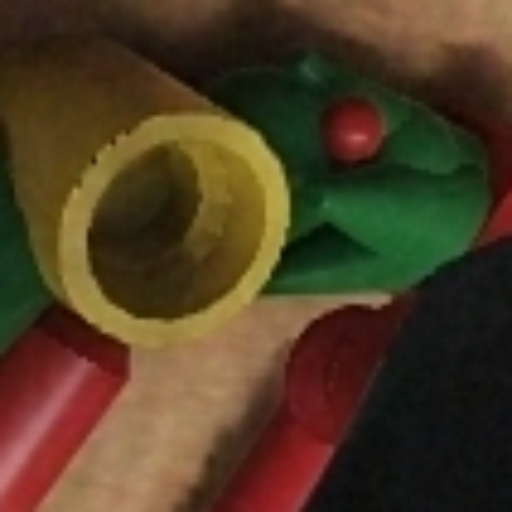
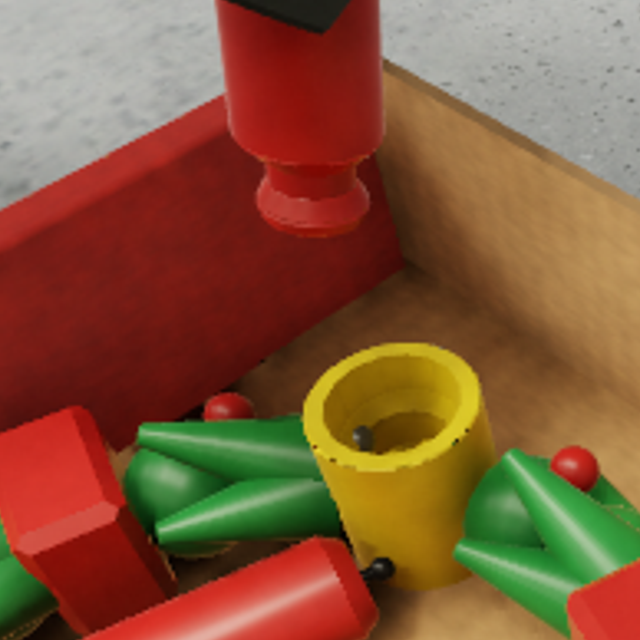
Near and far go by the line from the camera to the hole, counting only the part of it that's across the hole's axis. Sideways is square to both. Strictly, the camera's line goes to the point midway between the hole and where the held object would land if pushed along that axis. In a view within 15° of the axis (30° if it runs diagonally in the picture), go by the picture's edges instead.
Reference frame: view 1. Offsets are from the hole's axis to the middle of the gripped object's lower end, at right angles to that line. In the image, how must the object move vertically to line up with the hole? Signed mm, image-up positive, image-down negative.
+1.7 mm
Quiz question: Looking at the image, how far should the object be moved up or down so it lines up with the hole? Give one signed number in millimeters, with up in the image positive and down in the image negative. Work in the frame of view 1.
+1.7 mm
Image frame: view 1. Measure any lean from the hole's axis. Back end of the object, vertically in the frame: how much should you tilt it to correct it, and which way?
13.2°, down
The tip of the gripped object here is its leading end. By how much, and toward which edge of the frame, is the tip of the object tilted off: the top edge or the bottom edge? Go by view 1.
13.2° toward the bottom edge
